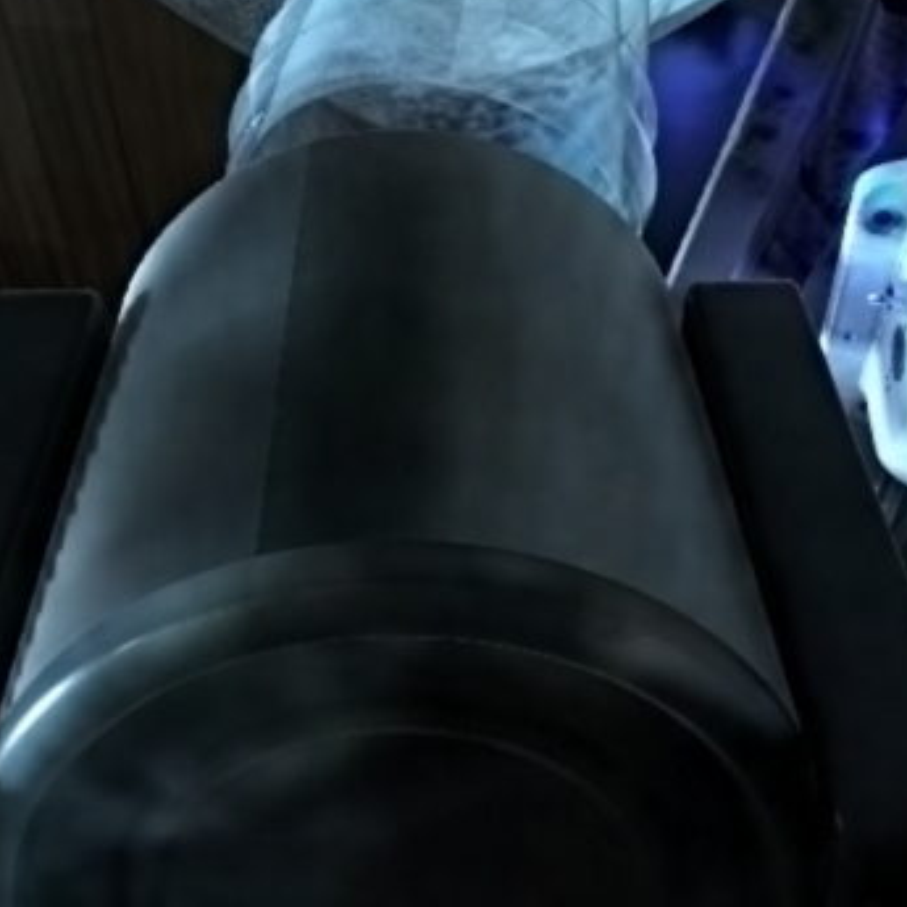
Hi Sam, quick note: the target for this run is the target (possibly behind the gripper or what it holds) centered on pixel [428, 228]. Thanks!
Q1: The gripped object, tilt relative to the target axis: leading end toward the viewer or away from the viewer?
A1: Away
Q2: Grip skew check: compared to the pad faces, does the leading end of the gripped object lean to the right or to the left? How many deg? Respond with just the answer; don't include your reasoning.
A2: Left, 1°
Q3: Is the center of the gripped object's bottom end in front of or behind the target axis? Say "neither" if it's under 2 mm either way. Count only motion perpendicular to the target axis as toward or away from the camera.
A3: Behind
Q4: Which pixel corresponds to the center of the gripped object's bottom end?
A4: [400, 375]
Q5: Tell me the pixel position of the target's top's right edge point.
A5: [635, 269]
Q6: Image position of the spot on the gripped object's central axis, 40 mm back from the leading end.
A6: [395, 884]
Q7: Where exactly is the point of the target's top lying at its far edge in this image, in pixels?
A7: [403, 352]
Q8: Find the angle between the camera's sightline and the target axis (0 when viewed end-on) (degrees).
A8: 49°
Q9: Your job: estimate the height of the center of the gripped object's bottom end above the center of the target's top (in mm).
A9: 12.8 mm
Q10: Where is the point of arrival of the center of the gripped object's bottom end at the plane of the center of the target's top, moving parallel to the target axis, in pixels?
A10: [425, 249]
